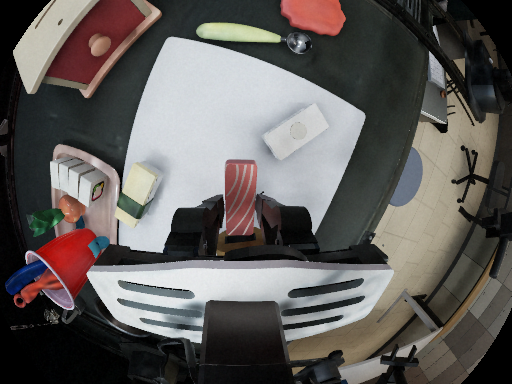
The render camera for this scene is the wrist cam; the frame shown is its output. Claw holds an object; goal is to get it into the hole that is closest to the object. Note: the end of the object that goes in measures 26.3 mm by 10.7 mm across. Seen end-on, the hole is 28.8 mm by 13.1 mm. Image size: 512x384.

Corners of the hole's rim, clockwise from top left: x=226, y=236, x=253, y=233, x=254, y=240, x=226, y=243
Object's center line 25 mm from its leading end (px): x=239, y=212
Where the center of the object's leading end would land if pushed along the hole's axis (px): x=240, y=238
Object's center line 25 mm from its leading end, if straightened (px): x=236, y=209
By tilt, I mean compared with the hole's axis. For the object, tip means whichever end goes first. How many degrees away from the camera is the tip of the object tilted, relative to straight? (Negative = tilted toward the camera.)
12.1°
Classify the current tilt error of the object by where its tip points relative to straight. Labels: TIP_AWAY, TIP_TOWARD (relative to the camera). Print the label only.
TIP_AWAY
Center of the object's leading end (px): x=239, y=232
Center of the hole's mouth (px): x=240, y=238
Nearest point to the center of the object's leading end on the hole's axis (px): x=239, y=231
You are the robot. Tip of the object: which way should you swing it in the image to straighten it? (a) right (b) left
a
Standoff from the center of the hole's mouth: 8 mm
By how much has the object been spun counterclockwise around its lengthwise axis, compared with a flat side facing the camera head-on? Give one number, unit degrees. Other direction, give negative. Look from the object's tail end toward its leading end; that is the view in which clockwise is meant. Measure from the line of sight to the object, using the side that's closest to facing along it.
1.5
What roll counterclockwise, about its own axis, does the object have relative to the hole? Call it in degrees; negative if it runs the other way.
-0.7
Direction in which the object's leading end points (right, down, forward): [-0.06, 0.87, 0.49]
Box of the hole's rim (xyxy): [226, 233, 254, 243]
